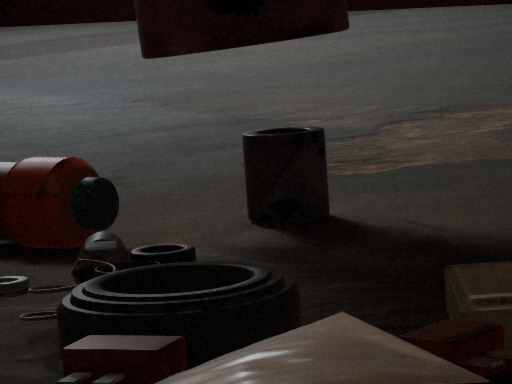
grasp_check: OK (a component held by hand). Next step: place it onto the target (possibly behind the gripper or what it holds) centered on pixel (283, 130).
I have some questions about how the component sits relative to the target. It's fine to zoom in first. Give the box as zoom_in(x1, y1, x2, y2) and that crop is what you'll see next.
zoom_in(90, 0, 400, 310)
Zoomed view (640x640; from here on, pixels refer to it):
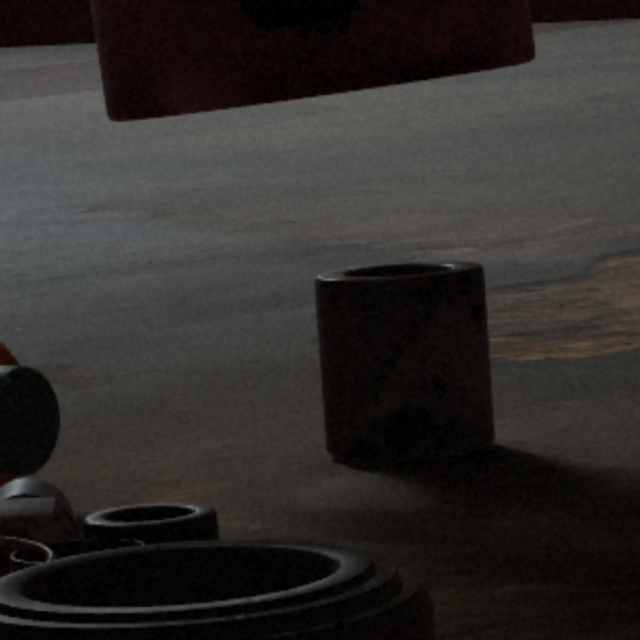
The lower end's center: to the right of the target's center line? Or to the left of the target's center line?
left
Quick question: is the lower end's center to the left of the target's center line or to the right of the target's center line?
left
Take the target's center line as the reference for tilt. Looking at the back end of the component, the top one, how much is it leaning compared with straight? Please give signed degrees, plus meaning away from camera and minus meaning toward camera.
+2°
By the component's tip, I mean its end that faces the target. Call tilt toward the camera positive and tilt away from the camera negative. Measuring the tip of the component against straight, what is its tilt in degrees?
+2°
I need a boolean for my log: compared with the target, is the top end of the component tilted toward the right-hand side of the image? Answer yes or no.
no
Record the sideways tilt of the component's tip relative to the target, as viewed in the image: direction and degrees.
Right, 4°
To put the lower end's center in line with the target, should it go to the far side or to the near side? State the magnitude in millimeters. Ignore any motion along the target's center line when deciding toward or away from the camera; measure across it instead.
Can't tell exactly from this view: probably between 7 mm to the near side and 8 mm to the far side. A closer look or another angle would help.
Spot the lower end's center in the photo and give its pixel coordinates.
(322, 91)
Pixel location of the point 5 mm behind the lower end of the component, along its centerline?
(317, 60)
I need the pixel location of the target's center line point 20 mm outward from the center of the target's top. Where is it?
(390, 147)
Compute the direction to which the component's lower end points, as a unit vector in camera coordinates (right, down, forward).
[0.14, 0.98, 0.10]
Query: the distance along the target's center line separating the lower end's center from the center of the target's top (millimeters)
30
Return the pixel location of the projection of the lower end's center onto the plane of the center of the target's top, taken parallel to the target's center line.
(335, 273)
